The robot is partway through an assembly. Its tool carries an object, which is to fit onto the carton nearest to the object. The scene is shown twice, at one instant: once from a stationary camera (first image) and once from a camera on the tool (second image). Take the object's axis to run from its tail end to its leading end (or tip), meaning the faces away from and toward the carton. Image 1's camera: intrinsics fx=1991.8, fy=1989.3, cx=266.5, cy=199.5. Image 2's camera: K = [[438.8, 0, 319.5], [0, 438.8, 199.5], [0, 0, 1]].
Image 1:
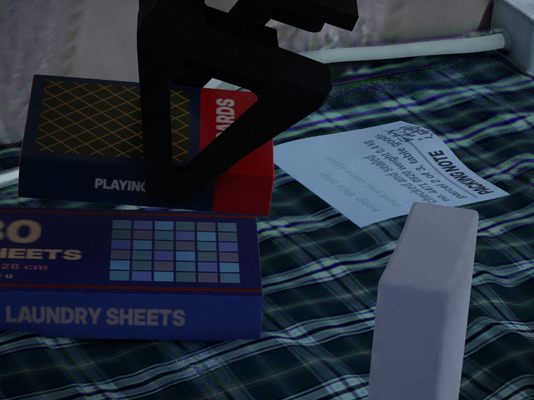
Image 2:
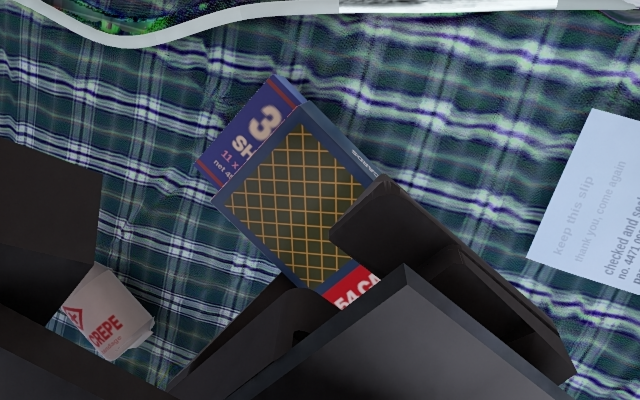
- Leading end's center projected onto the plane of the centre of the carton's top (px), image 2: (345, 203)
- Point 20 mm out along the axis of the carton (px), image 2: (299, 209)
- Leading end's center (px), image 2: (337, 218)
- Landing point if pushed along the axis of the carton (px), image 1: (144, 233)

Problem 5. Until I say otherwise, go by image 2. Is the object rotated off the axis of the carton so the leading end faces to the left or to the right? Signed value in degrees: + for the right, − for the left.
2.8

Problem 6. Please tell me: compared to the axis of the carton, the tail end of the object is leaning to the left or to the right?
Left
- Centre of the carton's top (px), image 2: (308, 200)
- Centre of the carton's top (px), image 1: (104, 248)
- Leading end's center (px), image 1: (146, 164)
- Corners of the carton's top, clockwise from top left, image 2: (272, 71), (435, 238), (341, 317), (190, 165)
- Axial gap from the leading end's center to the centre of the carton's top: 29 mm

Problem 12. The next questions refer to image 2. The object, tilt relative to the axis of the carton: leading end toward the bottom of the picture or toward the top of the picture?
Up

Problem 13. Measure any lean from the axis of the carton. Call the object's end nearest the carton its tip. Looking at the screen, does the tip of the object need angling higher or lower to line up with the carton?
Lower
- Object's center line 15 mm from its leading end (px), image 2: (329, 231)

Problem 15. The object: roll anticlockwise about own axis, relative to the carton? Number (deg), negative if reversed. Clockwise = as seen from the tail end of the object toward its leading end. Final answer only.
-0.6

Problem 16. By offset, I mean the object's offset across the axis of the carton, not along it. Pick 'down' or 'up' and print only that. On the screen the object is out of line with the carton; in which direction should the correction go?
up

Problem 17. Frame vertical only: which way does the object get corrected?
Toward the top
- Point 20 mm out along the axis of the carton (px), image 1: (105, 200)
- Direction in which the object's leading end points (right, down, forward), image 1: [-0.10, 0.83, 0.54]

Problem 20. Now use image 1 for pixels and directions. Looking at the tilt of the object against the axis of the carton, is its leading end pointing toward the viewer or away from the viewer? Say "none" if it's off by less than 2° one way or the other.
Away

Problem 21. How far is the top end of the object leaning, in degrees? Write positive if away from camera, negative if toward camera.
-6.8°
